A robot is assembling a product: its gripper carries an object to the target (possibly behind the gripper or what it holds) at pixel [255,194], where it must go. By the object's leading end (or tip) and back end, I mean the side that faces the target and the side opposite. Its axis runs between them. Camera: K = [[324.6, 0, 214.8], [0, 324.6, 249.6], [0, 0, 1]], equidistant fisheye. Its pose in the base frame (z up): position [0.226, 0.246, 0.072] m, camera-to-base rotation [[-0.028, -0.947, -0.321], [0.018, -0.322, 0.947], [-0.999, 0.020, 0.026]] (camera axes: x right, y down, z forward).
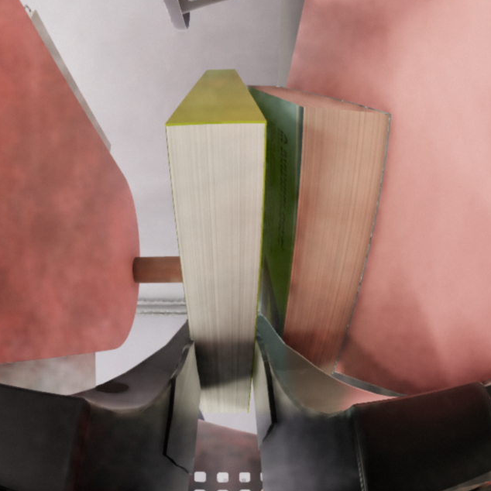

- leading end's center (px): (242, 193)
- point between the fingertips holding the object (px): (225, 308)
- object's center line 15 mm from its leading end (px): (216, 194)
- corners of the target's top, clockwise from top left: (243, 84), (300, 105), (269, 405), (243, 217)
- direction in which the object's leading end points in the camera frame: [1.00, -0.02, -0.04]
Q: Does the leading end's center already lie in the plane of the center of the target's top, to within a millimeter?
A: no
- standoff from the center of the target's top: 8.7 mm
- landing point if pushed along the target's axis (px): (257, 193)
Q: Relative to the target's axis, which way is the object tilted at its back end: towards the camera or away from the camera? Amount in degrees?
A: 1° away
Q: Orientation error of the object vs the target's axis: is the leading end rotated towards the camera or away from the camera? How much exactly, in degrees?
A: 1° towards
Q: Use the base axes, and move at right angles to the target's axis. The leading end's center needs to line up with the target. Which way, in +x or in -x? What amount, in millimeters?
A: 2.1 mm -x
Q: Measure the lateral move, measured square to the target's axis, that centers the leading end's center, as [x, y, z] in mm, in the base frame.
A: [-2.1, 9.7, 0.0]
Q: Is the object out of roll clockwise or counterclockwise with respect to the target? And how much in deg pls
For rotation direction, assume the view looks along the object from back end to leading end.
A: 5° clockwise
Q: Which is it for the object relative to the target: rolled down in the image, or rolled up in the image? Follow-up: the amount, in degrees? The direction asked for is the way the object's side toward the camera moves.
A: 5° down
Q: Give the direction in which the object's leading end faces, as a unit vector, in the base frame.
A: [0.00, -0.01, -1.00]
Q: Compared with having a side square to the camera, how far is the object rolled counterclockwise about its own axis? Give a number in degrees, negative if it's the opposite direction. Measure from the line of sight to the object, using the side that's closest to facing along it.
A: -25
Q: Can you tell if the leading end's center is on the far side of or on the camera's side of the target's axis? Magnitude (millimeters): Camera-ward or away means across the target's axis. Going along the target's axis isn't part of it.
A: Unclear from this view: probably between 23.0 mm to the camera's side and 2.0 mm to the far side. I'd look again from closer, or from another side.
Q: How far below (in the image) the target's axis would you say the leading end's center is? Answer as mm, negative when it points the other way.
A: -0.5
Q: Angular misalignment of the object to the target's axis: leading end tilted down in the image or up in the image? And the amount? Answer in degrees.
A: 0°
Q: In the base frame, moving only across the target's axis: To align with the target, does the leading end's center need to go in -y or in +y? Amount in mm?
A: Can't tell exactly from this view: probably between 6.0 mm +y and 20.0 mm +y. A closer look or another angle would help.
